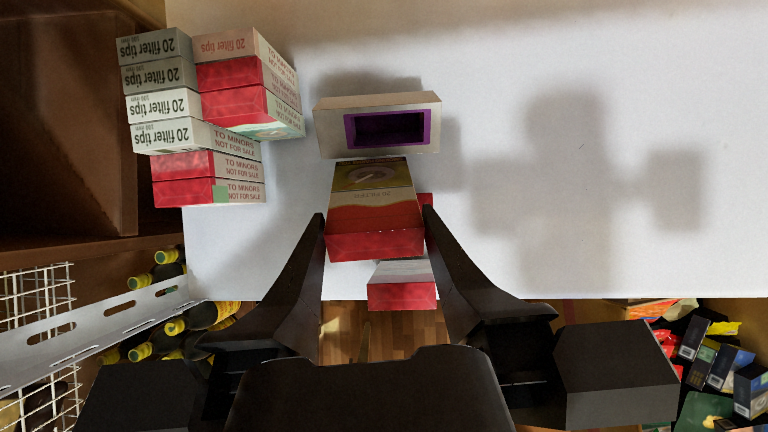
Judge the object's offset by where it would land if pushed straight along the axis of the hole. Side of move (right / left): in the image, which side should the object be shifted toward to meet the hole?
Right
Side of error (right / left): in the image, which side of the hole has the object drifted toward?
Left
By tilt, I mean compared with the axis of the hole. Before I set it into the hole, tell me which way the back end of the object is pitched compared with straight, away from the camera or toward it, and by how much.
Away from the camera by 4°
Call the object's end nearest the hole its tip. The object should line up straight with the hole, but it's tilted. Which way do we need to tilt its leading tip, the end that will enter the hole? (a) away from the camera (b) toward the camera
a
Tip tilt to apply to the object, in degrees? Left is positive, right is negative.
-3°
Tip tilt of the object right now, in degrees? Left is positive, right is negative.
+3°
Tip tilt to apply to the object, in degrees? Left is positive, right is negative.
-3°
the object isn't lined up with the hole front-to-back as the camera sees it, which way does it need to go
forward, toward the camera
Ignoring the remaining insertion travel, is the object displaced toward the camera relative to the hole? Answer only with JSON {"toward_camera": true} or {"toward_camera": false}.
{"toward_camera": false}
